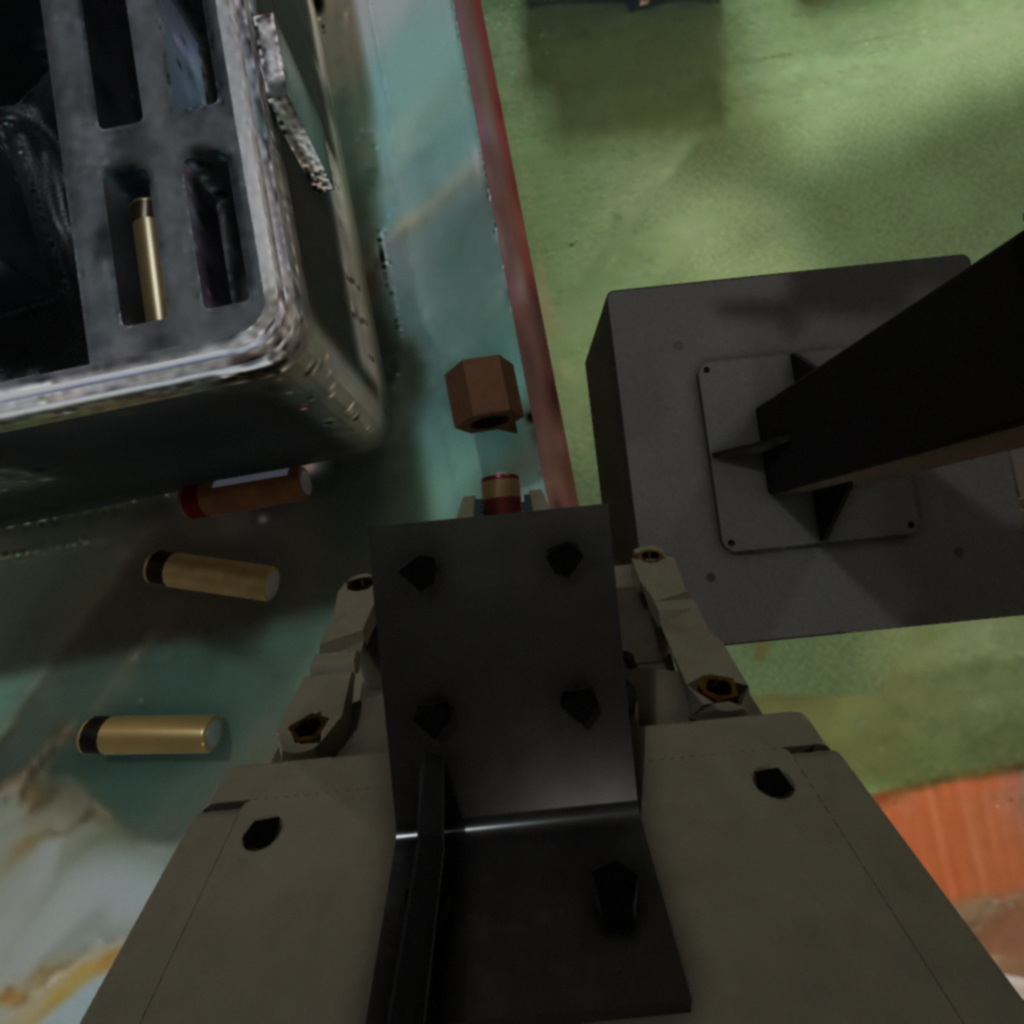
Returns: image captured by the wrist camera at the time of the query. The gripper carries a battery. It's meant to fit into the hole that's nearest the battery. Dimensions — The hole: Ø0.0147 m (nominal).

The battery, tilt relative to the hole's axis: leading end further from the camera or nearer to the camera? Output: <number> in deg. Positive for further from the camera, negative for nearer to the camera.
-1
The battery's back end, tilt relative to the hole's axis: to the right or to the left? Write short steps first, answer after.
Leading end at [499, 473]
10 mm back along its center line: [502, 500]
If it were straight, that would be at [504, 499]
The difference has a component of 2.8 px to the left
At about 2.77 px/mm, that's 2.8 / 2.77 = 1.0 mm
Its back end leans asin(1.0 / 10) = 6° that way, so its leading end points to the right
=> left
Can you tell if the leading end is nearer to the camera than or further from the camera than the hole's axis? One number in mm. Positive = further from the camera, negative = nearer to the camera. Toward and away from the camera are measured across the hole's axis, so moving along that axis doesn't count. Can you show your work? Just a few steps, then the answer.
Leading end at [499, 473], hole at [489, 422]
Gap along the axis ≈ 20.0 mm
Pushed straight in, it lands at [488, 420]
Its miss has a component of 2.4 px nearer to the camera
Scale that way ≈ 0.76 px/mm
Offset = 2.4 / 0.76 = 3.2 mm
=> -3.2
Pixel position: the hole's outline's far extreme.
[490, 427]
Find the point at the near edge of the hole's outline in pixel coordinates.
[488, 416]
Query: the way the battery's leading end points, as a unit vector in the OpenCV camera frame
[-0.09, -0.99, 0.09]
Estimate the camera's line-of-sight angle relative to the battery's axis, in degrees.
80
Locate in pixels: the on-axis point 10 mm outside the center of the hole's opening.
[494, 448]
